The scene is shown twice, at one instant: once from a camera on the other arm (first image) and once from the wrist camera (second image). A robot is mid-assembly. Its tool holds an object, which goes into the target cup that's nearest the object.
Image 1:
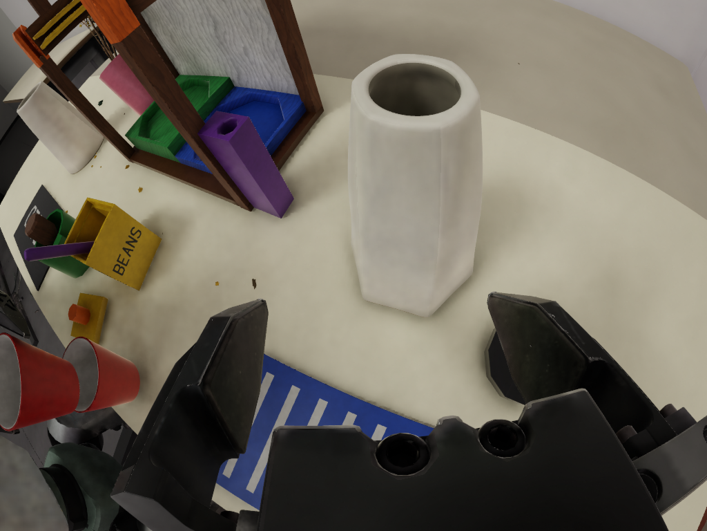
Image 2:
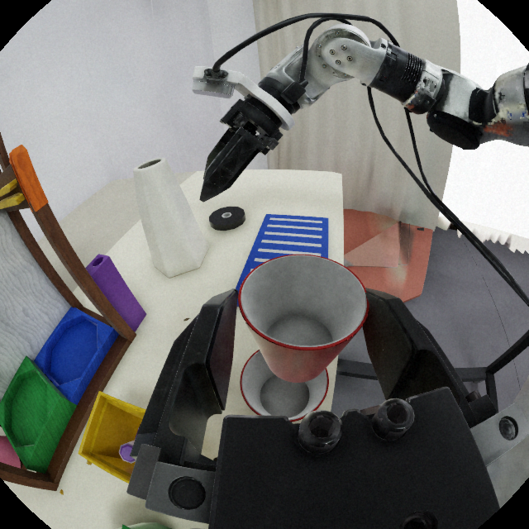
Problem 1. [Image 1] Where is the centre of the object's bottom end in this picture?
(65, 386)

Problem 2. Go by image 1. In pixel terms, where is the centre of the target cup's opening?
(78, 374)

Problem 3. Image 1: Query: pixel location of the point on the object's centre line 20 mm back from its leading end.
(41, 385)

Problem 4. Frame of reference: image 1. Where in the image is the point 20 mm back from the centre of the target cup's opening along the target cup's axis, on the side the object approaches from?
(55, 370)

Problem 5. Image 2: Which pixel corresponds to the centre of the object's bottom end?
(297, 354)

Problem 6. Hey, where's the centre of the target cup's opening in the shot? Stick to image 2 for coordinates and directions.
(284, 379)

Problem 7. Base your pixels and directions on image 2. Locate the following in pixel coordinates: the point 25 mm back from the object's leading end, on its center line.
(300, 329)

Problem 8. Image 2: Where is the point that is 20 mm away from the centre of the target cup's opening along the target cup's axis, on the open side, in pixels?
(284, 367)

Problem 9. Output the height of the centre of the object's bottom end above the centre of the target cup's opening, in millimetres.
15.7

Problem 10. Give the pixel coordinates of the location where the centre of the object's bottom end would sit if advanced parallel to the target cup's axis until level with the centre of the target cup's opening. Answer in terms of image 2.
(296, 365)

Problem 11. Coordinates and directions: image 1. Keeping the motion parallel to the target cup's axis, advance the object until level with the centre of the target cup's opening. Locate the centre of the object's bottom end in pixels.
(82, 389)

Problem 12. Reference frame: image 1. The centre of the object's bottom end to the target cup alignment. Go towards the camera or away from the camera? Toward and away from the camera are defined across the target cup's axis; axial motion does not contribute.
Away

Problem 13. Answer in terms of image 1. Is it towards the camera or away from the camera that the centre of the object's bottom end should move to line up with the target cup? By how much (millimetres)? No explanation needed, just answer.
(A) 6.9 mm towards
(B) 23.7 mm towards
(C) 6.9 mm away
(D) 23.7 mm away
C

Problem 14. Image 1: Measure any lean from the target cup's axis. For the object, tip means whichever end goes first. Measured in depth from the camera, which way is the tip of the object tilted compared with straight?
Away from the camera

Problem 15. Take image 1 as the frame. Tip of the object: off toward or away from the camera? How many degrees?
Away, 3.8°

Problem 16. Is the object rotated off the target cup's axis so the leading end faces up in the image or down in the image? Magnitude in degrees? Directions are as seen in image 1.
3.4 degrees up

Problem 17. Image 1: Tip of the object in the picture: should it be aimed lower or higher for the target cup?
lower

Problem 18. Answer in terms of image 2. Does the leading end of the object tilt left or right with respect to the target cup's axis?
Left
